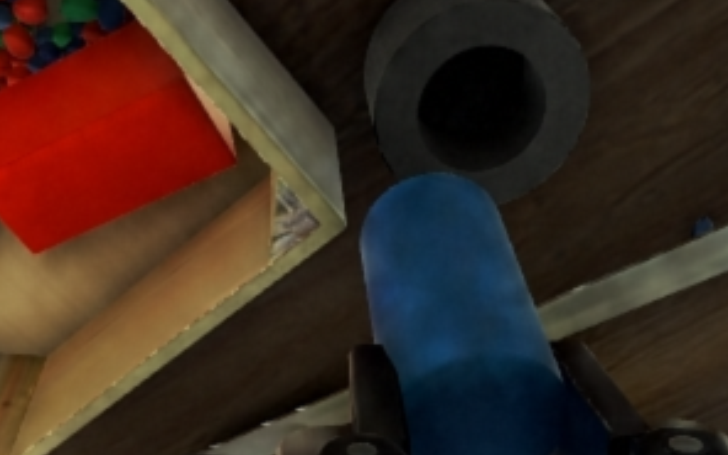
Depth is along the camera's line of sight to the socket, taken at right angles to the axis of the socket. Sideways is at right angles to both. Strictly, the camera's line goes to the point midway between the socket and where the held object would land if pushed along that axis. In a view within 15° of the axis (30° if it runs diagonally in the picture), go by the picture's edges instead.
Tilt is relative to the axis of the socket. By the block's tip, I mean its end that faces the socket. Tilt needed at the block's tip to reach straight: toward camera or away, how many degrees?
Away, 3.9°

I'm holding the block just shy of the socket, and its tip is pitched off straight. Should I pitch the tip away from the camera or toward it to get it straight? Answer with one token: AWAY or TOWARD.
AWAY

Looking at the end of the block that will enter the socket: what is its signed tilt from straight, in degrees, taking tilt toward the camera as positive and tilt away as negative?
3.9°

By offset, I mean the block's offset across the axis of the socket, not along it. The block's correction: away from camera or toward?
Toward the camera.

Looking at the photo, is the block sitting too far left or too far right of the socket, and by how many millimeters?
Too far left, 19.7 mm
